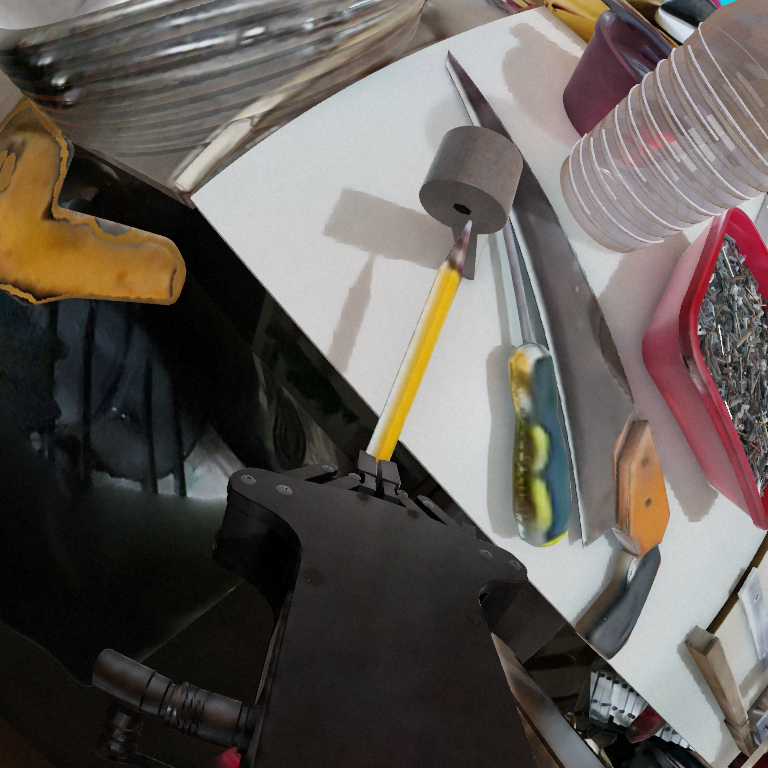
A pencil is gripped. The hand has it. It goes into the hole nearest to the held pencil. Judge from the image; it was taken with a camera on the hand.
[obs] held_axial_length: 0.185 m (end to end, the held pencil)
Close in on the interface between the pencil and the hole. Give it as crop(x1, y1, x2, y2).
crop(410, 180, 510, 280)
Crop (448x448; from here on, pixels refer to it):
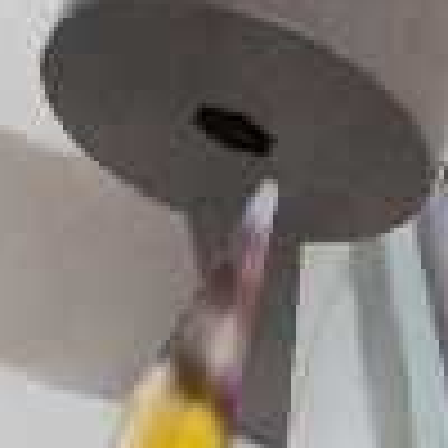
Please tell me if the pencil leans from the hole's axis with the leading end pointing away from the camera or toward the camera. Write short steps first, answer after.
If it were straight, the pencil would be seen about 59° from end-on
It's seen about 65° from end-on
Its back end leans 65 - 59 = 6° away from the camera, so its leading end points toward the camera
=> Toward
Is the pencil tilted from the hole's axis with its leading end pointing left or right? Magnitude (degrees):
2 deg right
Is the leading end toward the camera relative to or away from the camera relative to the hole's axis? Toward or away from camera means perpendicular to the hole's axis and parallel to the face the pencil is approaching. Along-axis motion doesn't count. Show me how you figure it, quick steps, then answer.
Leading end at (271, 183), hole at (234, 131)
Gap along the axis ≈ 0.8 mm
Pushed straight in, it lands at (273, 176)
Its miss has a component of 29.4 px away from the camera
Scale that way ≈ 5.26 px/mm
Offset = 29.4 / 5.26 = 5.6 mm
=> Away
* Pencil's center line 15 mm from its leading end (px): (221, 313)
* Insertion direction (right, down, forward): [0.35, -0.93, 0.08]
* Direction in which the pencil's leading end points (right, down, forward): [0.37, -0.93, -0.03]
